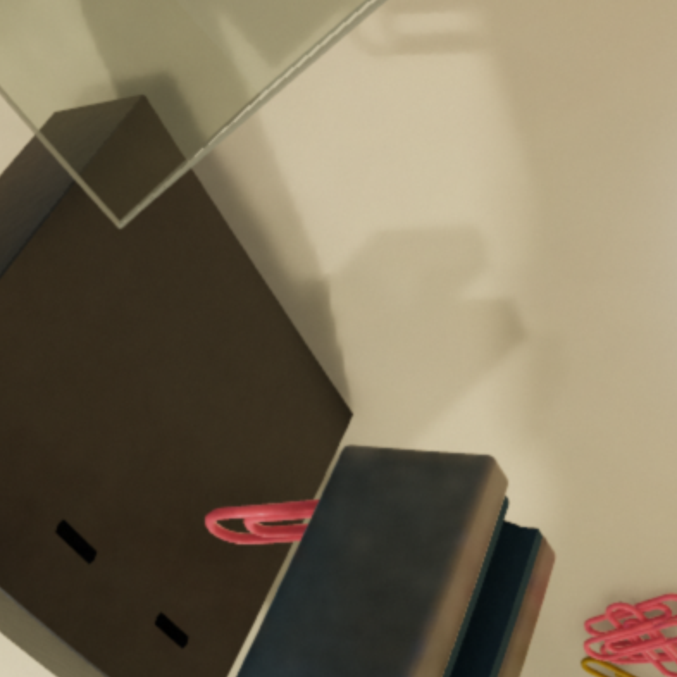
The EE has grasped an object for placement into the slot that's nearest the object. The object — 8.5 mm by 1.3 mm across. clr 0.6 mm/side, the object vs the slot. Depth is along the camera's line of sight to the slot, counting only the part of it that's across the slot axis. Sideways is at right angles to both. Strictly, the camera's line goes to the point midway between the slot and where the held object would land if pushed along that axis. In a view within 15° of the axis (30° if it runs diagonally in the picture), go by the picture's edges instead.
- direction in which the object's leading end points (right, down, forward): [-0.87, 0.24, 0.42]
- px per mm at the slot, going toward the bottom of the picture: 6.6
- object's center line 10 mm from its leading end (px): (273, 523)
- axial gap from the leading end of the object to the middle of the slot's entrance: 24.2 mm
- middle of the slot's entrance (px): (76, 542)
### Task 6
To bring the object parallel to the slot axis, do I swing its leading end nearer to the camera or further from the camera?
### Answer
further
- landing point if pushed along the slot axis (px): (87, 505)
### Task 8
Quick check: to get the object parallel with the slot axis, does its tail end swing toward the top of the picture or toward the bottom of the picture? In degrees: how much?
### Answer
down, 11°
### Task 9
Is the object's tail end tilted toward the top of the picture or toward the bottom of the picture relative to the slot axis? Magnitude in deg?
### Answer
up, 11°
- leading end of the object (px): (209, 528)
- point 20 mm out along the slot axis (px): (175, 564)
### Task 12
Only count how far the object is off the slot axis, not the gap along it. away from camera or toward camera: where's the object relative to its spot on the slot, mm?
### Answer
away from camera, 0.7 mm
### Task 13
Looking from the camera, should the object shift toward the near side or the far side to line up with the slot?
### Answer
Near side
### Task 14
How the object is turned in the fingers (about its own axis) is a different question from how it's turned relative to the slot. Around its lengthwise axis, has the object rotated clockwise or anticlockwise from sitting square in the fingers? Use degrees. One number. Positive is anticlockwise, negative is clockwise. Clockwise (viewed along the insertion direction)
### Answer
1
